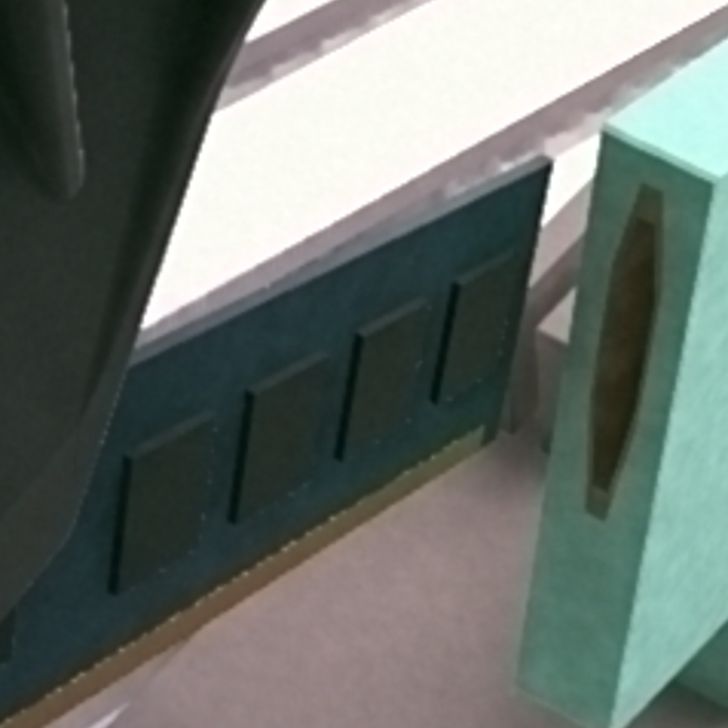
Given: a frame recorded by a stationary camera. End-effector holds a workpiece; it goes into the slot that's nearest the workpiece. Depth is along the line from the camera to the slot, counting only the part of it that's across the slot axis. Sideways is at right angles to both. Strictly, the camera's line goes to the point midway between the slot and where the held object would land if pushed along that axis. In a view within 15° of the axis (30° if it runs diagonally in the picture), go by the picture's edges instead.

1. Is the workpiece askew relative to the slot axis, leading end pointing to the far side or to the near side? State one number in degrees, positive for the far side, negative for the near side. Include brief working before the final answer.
If it were straight, the workpiece would be seen about 46° from end-on
It's seen about 41° from end-on
Its back end leans 46 - 41 = 5° to the near side, so its leading end points to the far side
Answer: 5
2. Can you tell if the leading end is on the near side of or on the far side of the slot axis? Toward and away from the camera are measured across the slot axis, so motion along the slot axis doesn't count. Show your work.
Leading end at (519, 301), slot at (622, 360)
Gap along the axis ≈ 2.5 mm
Pushed straight in, it lands at (534, 289)
Its miss has a component of 24.4 px to the far side
Scale that way ≈ 7.77 px/mm
Offset = 24.4 / 7.77 = 3.1 mm
Answer: Far side
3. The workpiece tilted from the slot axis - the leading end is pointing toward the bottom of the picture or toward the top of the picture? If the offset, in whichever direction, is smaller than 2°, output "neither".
Down
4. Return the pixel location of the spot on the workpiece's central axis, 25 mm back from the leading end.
(344, 401)
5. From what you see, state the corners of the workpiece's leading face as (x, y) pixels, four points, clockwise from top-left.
(542, 153), (555, 160), (497, 438), (485, 432)
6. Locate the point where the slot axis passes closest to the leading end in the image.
(607, 372)
